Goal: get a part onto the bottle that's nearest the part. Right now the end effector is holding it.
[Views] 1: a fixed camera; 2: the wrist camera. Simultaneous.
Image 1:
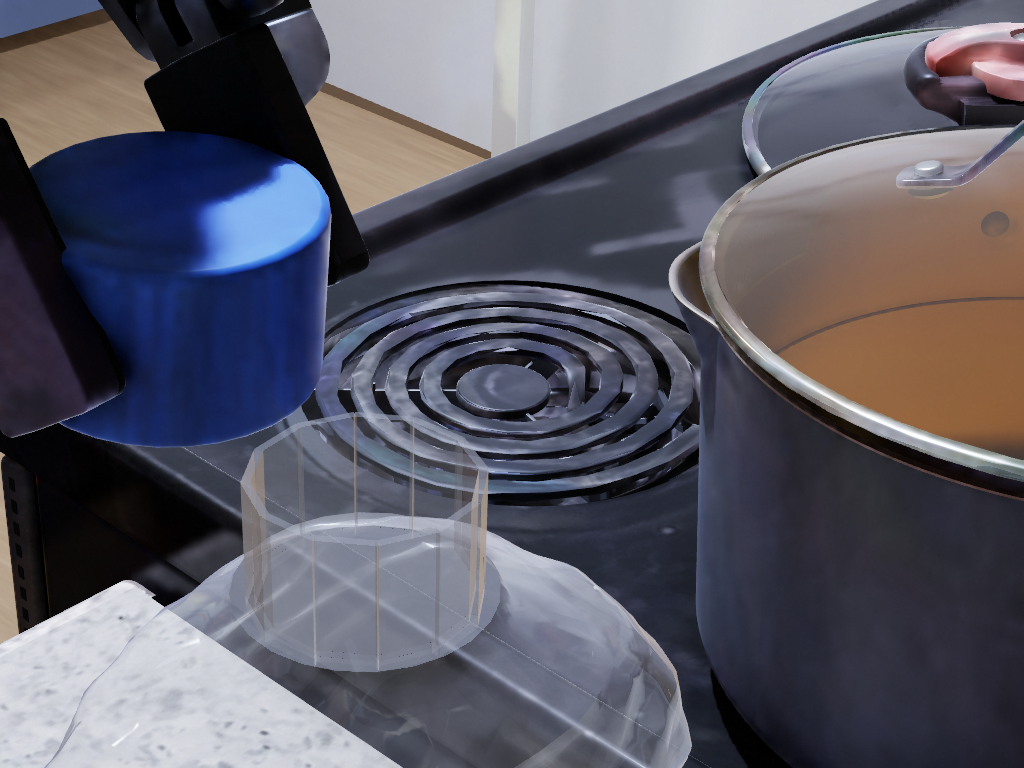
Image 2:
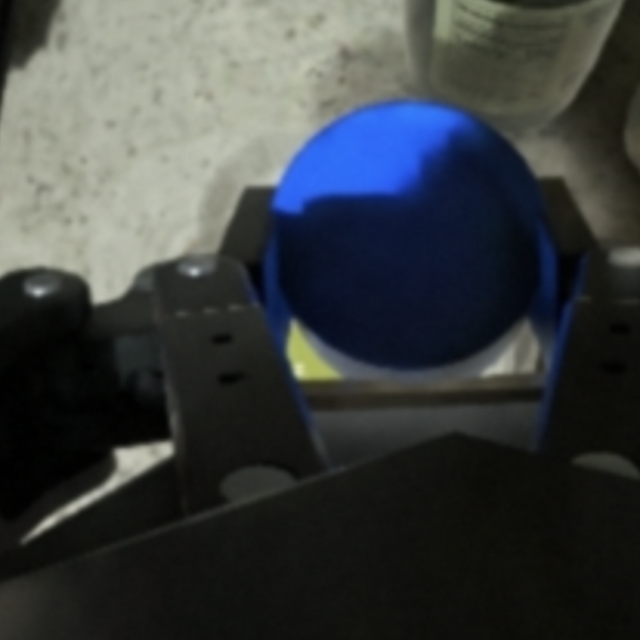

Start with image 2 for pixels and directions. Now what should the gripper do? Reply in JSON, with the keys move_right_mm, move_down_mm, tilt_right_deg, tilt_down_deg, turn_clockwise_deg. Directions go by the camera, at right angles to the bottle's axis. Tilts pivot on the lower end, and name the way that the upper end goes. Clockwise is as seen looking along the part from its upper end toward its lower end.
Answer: {"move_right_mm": -23.4, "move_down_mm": -14.7, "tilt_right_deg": 1, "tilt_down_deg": 4, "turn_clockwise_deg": 0}
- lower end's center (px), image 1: [169, 366]
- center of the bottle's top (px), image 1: [365, 475]
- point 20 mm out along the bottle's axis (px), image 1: [365, 357]
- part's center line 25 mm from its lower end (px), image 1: [169, 205]
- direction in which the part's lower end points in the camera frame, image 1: [-0.09, 0.84, 0.53]
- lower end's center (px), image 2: [409, 275]
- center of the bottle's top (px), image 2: [288, 220]
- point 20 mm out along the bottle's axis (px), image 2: [277, 192]
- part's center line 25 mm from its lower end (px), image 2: [410, 231]
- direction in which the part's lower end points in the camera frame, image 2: [-0.04, 0.36, 0.93]
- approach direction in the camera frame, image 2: [-0.06, 0.30, 0.95]
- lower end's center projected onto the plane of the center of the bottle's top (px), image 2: [408, 297]
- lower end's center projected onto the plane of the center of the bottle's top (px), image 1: [177, 500]
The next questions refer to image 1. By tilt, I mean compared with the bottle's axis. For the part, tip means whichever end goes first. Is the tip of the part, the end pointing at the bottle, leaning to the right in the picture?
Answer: No
